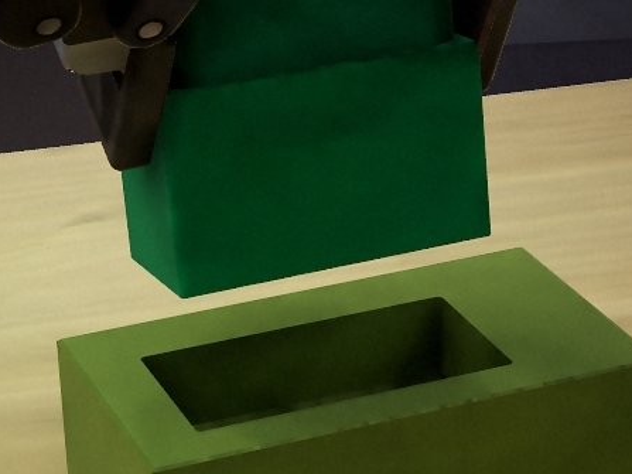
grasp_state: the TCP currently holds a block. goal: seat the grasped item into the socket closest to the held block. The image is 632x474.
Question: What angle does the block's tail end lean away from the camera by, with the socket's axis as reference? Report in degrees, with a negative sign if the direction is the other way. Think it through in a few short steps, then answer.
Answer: If it were straight, the block would be seen about 66° from end-on
It's seen about 73° from end-on
Its tail end leans 73 - 66 = 7° away from the camera, so its leading end points toward the camera
Answer: 7
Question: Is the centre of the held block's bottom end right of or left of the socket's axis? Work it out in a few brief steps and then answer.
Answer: Leading end at (309, 246), socket at (325, 360)
Gap along the axis ≈ 25.4 mm
Pushed straight in, it lands at (313, 365)
Its miss has a component of 11.8 px left
Scale that way ≈ 5.09 px/mm
Offset = 11.8 / 5.09 = 2.3 mm
Answer: Left
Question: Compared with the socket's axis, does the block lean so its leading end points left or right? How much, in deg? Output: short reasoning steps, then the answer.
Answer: Leading end at (309, 246)
30 mm back along its center line: (295, 94)
If it were straight, that would be at (305, 99)
The difference has a component of 9.1 px left
At about 5.36 px/mm, that's 9.1 / 5.36 = 1.7 mm
Its tail end leans asin(1.7 / 30) = 3° that way, so its leading end points right
Answer: Right, 3°
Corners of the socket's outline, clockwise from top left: (139, 357), (440, 295), (514, 363), (197, 432)
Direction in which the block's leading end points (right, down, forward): [0.09, 0.94, 0.33]
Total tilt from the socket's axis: 8°
